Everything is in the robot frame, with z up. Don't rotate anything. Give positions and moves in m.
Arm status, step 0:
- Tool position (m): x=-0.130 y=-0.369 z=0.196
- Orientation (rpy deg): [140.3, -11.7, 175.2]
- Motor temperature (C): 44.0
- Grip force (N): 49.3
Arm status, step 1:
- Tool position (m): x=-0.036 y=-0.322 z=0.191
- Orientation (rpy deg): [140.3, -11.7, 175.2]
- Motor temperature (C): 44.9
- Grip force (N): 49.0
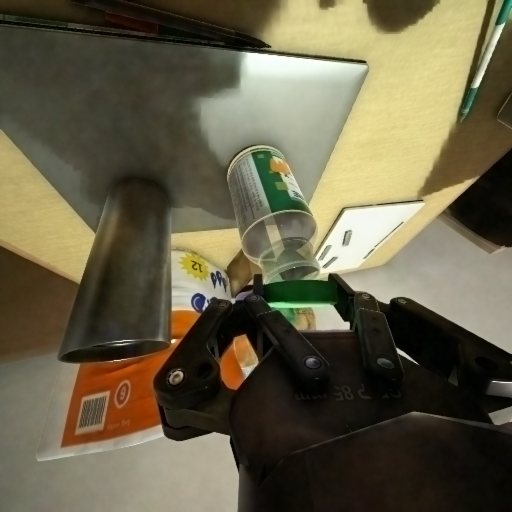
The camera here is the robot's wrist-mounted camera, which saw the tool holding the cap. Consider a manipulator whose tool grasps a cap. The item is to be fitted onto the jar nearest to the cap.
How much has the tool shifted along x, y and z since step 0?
x=0.094 y=0.047 z=-0.005

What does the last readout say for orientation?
[140.3, -11.7, 175.2]
